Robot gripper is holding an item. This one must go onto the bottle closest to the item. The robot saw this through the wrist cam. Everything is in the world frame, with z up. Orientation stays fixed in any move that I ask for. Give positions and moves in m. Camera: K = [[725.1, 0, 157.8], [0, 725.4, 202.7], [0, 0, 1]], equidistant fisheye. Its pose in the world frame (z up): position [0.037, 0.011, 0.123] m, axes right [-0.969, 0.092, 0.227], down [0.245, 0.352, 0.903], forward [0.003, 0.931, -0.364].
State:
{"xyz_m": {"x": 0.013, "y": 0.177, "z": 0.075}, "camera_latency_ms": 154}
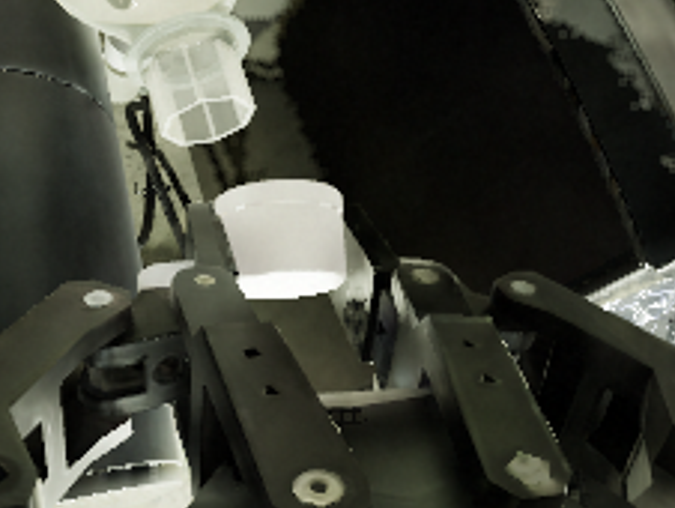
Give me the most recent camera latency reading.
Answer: 154 ms
